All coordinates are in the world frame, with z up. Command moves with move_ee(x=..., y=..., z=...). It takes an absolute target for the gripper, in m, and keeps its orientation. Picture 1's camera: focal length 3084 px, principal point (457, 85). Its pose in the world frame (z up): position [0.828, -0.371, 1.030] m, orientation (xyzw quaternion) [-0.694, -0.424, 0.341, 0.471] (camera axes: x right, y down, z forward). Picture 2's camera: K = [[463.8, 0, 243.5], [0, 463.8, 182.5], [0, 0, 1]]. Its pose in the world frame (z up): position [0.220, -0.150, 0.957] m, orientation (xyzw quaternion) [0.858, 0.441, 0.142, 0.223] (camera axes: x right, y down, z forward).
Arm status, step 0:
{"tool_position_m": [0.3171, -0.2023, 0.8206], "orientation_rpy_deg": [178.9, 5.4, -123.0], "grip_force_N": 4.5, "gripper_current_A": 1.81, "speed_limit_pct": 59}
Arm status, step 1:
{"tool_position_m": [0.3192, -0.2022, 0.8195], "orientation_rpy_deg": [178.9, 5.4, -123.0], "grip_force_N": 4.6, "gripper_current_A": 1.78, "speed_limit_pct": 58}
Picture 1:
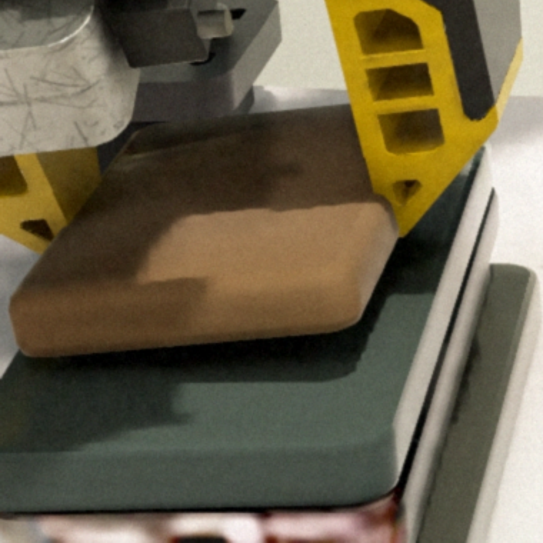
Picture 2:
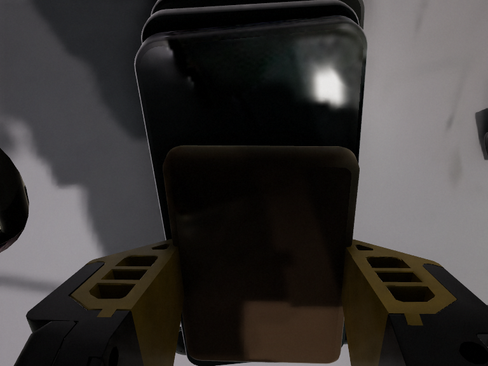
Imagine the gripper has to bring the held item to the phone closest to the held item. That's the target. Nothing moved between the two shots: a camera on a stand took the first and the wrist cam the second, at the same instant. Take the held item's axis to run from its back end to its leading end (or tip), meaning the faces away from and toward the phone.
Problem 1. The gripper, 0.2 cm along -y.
move_ee(x=0.3192, y=-0.2042, z=0.8195)
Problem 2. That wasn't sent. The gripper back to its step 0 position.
move_ee(x=0.3171, y=-0.2023, z=0.8206)
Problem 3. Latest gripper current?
1.78 A
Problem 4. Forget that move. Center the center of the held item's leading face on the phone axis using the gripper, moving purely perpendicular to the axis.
move_ee(x=0.3139, y=-0.1990, z=0.8195)
